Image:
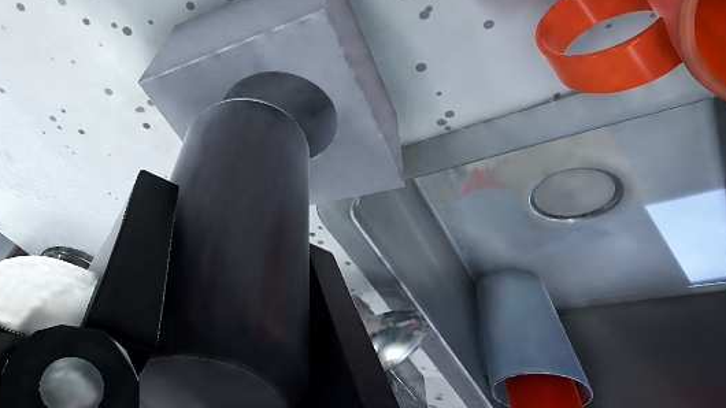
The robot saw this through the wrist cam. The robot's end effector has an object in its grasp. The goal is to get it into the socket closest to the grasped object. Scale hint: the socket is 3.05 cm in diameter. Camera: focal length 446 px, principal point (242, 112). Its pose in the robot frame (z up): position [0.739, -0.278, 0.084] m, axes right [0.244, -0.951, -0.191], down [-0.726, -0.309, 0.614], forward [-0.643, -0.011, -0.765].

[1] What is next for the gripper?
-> Tilt the object's rear end 3.4° left and 4.1° away from the camera, pivoting on its leading end. Move the object 6 mm right and 4 mm away from the camera. Then guide it straight in.
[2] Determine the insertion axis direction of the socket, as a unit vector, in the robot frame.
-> [0.00, 0.00, -1.00]
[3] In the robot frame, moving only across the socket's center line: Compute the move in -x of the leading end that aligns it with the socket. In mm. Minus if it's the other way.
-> 4
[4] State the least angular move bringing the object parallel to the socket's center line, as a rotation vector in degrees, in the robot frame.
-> [-3, -4, 0]
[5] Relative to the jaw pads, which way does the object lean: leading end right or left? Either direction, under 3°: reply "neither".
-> neither
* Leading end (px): (248, 140)
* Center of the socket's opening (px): (278, 120)
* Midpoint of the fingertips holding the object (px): (219, 243)
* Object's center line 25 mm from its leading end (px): (233, 224)
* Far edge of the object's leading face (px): (240, 178)
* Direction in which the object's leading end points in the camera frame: [0.12, -0.57, 0.81]
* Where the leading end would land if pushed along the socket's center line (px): (258, 102)
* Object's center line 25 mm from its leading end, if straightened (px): (224, 228)
